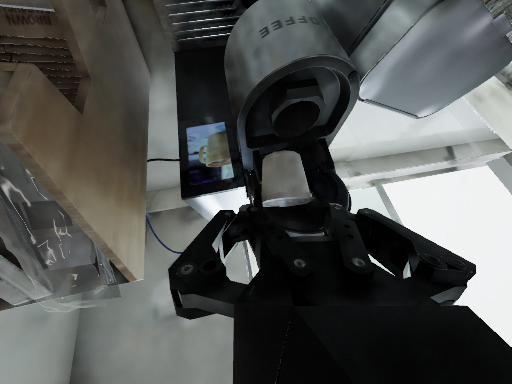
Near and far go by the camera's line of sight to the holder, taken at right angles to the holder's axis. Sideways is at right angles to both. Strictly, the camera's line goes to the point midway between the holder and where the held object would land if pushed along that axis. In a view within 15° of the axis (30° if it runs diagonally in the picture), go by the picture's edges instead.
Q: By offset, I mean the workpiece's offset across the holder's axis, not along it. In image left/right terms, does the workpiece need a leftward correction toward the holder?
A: No
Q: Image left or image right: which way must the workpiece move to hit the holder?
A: Image right
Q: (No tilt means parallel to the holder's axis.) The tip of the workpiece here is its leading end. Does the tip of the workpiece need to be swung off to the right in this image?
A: No.
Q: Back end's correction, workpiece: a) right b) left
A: a
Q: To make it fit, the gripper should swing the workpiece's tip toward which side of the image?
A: Left
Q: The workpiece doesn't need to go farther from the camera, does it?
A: No, it doesn't.
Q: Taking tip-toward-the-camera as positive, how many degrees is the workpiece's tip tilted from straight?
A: 5 degrees
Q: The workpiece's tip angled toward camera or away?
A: toward
